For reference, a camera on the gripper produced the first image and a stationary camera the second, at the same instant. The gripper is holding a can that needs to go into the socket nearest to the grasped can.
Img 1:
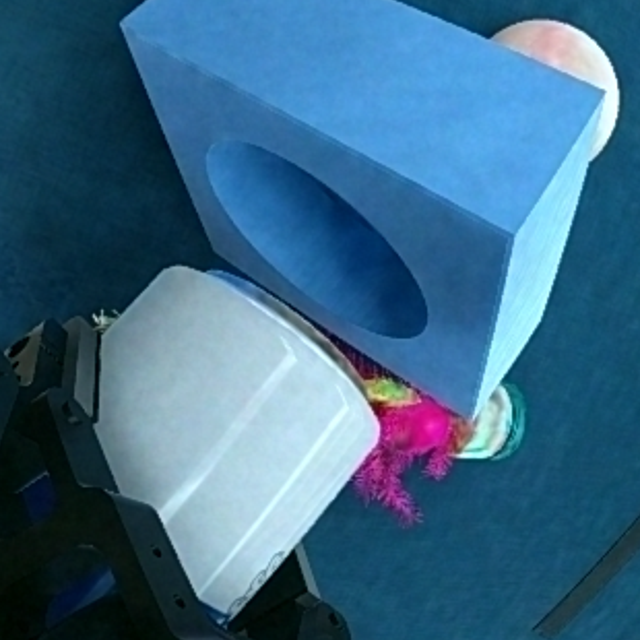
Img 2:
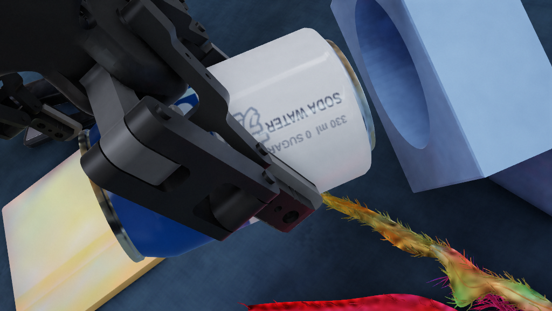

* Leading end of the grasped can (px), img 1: (286, 337)
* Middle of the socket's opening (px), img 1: (310, 246)
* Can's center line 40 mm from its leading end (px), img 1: (178, 462)
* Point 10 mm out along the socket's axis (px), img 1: (285, 274)
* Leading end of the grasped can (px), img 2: (349, 95)
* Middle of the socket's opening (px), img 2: (389, 73)
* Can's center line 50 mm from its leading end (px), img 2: (240, 141)
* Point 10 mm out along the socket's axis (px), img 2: (369, 82)
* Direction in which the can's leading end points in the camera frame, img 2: [0.91, -0.39, 0.10]
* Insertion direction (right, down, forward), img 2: [0.92, -0.39, 0.07]
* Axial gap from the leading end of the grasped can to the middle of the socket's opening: 22.5 mm
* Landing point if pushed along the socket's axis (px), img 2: (397, 74)
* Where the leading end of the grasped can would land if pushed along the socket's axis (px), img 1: (342, 271)

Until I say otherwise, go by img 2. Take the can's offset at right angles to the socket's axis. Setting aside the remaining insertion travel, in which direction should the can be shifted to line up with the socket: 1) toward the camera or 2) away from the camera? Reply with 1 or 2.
2

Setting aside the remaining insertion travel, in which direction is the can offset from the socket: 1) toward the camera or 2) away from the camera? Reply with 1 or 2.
1

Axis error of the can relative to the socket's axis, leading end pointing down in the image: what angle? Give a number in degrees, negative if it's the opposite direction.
-0.4

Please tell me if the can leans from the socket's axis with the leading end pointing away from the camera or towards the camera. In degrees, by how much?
Away, 1.6°

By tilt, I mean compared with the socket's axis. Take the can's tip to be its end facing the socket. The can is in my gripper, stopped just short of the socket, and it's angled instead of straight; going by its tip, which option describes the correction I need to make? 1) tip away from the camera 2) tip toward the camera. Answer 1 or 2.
2

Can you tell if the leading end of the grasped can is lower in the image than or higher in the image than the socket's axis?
Lower

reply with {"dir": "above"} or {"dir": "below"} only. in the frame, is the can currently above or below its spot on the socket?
{"dir": "below"}

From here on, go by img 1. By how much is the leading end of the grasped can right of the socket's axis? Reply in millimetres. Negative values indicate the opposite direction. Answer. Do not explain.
10.4

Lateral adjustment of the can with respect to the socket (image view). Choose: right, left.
Left
